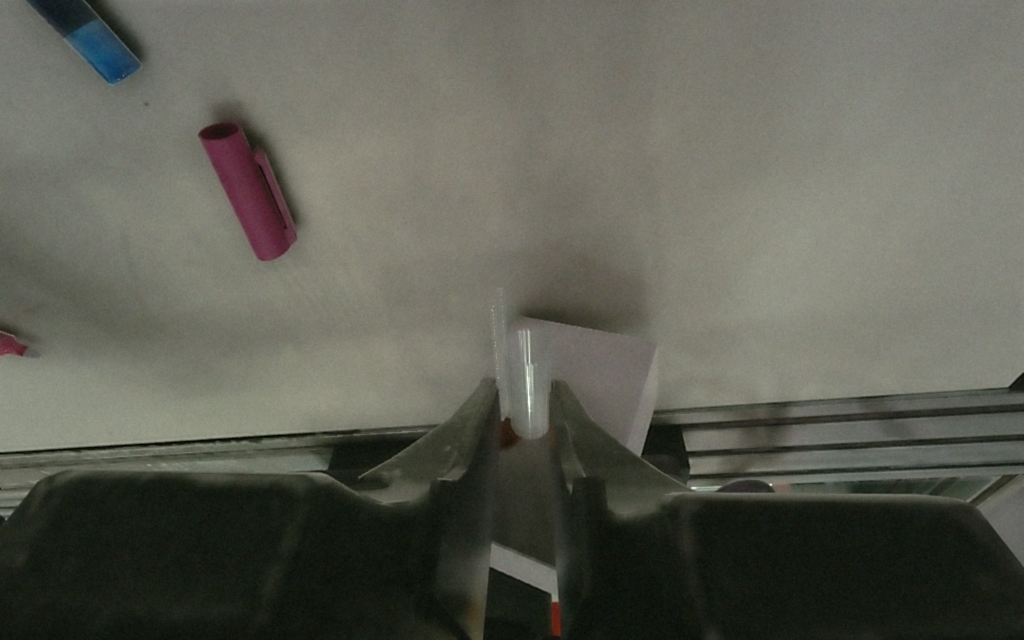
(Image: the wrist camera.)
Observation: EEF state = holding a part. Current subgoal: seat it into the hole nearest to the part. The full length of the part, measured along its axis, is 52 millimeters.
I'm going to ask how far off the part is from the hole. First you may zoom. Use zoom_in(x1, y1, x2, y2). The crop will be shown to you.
zoom_in(410, 280, 640, 510)
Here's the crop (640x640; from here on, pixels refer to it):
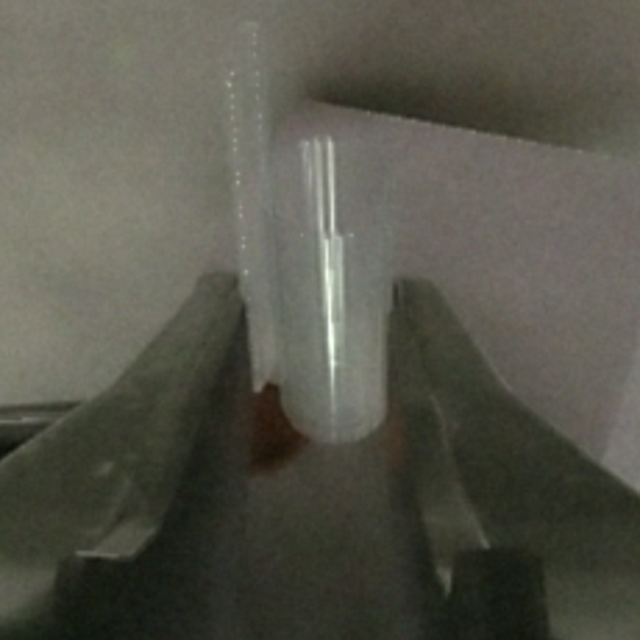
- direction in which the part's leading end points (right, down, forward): [0.04, 0.68, 0.73]
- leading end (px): (321, 390)
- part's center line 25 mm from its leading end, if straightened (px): (272, 257)
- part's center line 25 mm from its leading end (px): (315, 253)

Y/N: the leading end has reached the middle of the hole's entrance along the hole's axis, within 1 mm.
no

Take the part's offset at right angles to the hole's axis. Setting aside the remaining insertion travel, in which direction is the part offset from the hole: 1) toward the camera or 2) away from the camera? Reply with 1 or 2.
1
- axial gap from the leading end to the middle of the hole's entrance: 9.2 mm
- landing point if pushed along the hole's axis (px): (336, 431)
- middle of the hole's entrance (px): (241, 414)
